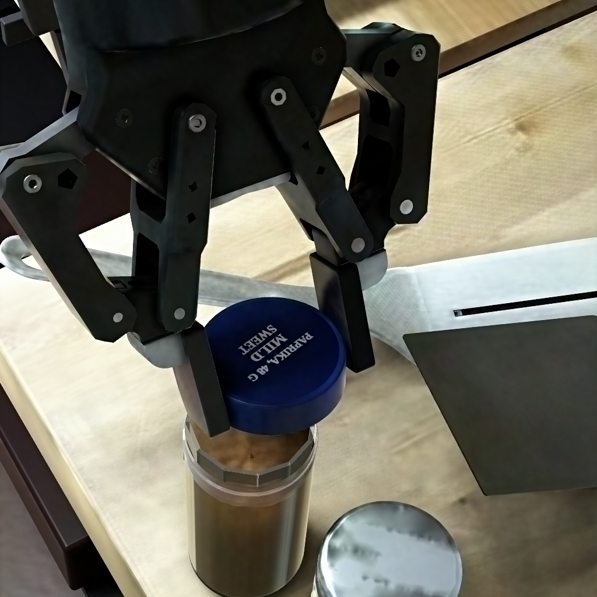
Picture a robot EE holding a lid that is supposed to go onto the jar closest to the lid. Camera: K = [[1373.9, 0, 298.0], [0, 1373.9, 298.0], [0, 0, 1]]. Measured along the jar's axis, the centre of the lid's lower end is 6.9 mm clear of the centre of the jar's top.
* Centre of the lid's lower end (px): (271, 376)
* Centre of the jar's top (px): (251, 417)
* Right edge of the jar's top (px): (316, 421)
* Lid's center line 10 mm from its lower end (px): (271, 356)
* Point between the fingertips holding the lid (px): (281, 396)
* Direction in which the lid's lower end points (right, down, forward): [-0.02, 0.70, 0.72]
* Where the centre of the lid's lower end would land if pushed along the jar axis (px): (270, 388)

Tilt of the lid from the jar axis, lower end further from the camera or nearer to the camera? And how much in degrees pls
Nearer, 9°

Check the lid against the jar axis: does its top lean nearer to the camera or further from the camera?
Further

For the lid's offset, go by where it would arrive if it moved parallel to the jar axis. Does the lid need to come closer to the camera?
Yes.

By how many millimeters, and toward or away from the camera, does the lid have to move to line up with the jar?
11.4 mm toward the camera.

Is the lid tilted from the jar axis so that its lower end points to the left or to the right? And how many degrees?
Right, 3°

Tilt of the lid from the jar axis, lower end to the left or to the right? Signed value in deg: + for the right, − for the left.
+3

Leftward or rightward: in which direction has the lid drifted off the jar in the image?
Rightward

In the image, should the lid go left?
Yes
